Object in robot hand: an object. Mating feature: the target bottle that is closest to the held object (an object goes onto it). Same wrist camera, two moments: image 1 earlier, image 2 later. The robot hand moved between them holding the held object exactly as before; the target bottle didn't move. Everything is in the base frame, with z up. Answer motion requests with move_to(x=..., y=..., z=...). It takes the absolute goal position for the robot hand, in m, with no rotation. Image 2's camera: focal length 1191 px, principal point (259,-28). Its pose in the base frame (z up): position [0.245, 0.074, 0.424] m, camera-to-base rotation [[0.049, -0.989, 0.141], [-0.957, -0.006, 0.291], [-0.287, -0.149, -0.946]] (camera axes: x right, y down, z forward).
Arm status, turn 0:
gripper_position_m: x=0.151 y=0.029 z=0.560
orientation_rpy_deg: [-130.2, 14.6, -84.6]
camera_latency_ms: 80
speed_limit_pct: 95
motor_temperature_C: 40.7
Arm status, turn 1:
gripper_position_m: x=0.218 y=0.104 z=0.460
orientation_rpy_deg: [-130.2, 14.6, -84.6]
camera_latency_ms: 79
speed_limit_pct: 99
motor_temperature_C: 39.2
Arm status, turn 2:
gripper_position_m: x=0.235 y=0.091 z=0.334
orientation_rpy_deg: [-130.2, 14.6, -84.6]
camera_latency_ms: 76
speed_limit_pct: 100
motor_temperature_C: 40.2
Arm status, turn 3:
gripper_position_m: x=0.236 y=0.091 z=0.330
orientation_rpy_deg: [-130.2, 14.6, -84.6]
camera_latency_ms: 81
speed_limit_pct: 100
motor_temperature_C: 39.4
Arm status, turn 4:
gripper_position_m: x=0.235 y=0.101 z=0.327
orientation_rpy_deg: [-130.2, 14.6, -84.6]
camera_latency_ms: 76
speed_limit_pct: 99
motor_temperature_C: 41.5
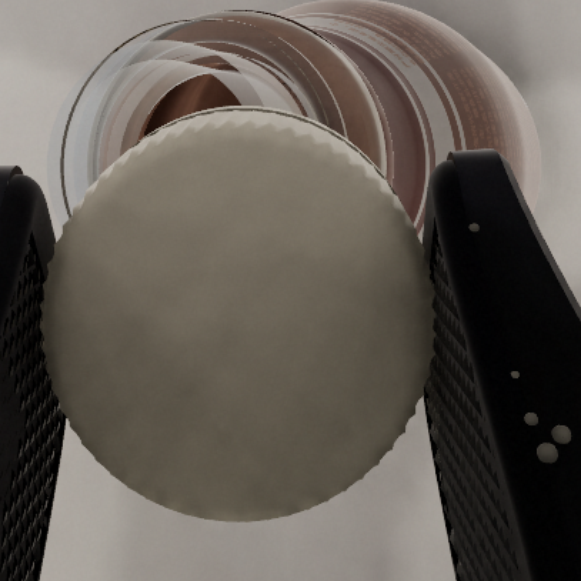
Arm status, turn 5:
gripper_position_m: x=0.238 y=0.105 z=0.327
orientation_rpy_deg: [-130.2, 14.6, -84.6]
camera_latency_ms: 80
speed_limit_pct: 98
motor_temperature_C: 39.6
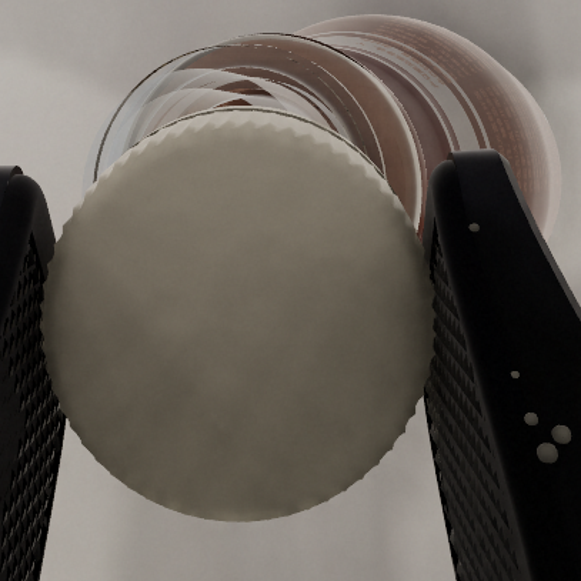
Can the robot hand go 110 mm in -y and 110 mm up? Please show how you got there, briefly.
Now at x=0.238 y=0.105 z=0.327
Move by x=0.000 y=-0.110 z=0.110
x: 0.238 + 0.000 = 0.238
y: 0.105 - 0.110 = -0.005
z: 0.327 + 0.110 = 0.437
Final answer: move_to(x=0.238, y=-0.005, z=0.437)
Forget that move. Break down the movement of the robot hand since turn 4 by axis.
x=0.003 y=0.004 z=0.000
